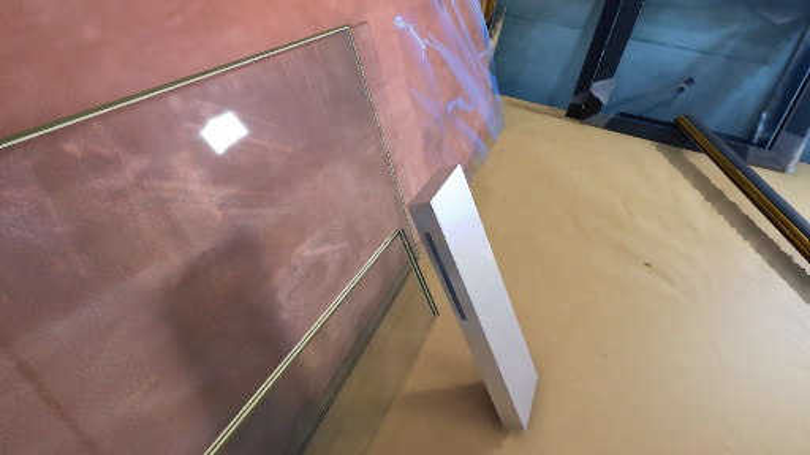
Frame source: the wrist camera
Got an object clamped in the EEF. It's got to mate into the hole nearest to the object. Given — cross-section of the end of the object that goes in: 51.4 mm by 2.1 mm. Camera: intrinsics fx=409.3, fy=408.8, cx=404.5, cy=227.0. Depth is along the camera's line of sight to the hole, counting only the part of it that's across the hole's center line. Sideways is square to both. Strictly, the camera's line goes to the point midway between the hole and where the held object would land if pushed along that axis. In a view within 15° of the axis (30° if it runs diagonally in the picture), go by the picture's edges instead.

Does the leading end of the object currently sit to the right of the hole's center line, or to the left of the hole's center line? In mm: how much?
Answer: 12 mm left
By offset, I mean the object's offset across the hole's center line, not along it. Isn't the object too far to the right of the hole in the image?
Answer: No
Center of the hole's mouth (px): (446, 278)
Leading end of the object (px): (420, 272)
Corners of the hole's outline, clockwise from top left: (423, 233), (429, 232), (467, 320), (461, 320)
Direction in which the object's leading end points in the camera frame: [0.41, -0.51, 0.75]
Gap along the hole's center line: 4 mm
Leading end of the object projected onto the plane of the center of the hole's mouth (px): (423, 267)
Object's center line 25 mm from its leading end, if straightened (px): (398, 307)
